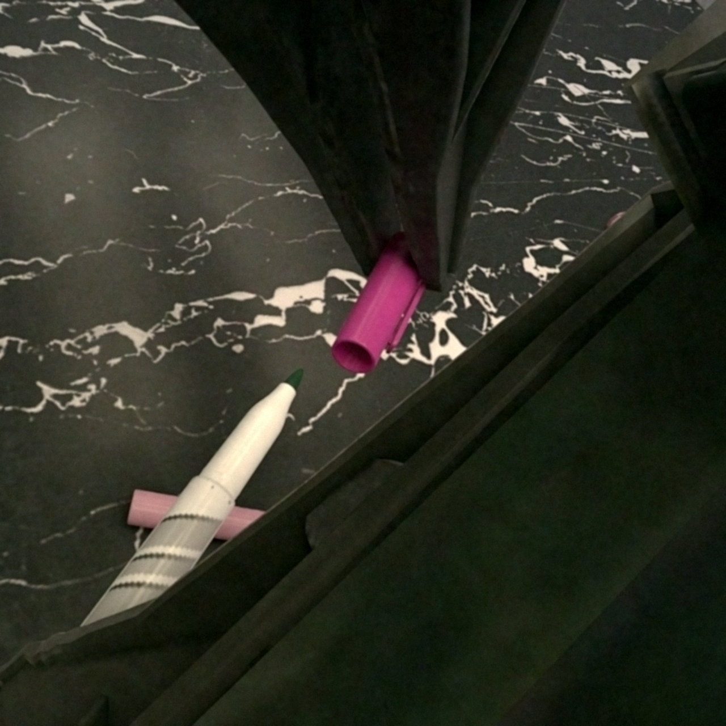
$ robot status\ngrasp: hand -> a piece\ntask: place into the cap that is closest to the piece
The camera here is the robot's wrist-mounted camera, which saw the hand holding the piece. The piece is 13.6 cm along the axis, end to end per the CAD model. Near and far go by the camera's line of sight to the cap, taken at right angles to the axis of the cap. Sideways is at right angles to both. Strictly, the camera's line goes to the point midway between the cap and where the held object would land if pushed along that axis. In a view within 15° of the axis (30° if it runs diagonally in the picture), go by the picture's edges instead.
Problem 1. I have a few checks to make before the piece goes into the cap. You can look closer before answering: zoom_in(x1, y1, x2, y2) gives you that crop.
zoom_in(180, 280, 390, 490)
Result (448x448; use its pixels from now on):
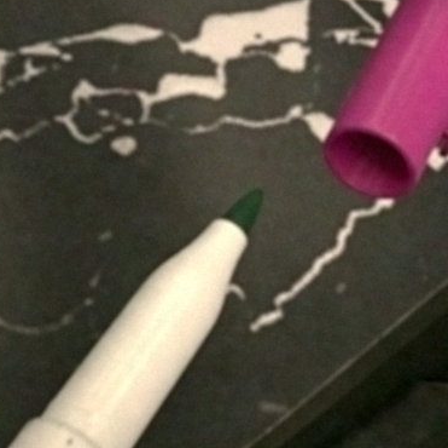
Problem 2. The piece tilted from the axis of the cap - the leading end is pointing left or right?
Right
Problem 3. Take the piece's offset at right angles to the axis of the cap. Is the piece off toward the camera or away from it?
away
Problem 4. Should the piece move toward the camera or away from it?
toward
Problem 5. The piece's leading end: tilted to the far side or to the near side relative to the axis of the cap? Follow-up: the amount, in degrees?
1.8 degrees to the near side
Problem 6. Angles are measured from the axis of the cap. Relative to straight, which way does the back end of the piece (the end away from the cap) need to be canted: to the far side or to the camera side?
Camera side
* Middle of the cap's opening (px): x=368, y=164
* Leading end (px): x=261, y=189
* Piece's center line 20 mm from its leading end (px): x=163, y=325
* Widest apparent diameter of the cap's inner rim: 87 px
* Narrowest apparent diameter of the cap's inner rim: 54 px
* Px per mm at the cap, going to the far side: 5.9
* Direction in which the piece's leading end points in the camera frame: [0.43, -0.67, 0.60]
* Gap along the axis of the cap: 4.6 mm
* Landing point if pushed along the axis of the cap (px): x=278, y=159
